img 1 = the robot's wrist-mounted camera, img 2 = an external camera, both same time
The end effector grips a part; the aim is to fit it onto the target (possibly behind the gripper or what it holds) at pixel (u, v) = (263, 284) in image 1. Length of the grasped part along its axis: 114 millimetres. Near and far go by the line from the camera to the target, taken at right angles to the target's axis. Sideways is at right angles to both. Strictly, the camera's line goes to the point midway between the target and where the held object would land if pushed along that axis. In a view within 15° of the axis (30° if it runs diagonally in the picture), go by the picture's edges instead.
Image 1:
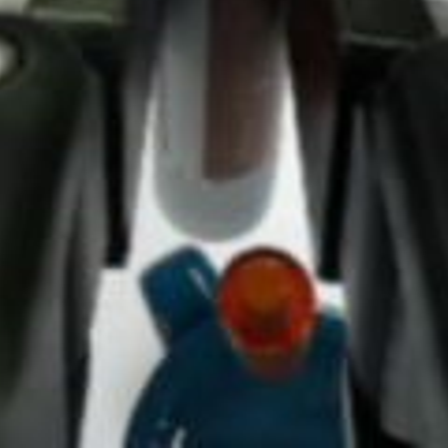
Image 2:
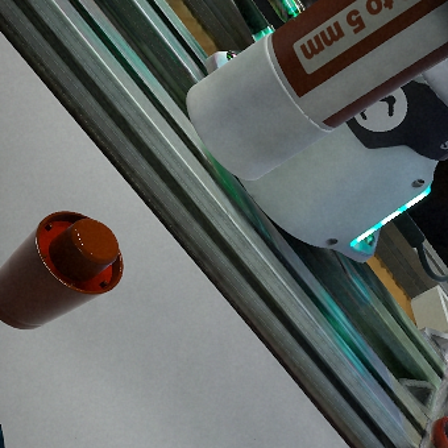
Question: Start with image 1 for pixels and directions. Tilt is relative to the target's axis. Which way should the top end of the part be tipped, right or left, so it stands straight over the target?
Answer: It should be tipped left.

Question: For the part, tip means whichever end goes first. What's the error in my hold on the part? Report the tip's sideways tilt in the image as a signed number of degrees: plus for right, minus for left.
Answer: -7°

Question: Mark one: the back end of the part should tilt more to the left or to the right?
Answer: left

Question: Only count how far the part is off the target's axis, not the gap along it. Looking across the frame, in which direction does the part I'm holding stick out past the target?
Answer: To the left.

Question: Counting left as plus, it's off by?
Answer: 5.3 mm

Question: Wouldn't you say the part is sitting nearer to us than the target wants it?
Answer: Yes

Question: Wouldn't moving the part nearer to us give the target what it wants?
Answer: No

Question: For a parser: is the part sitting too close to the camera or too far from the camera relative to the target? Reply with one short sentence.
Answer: It is too close to the camera.
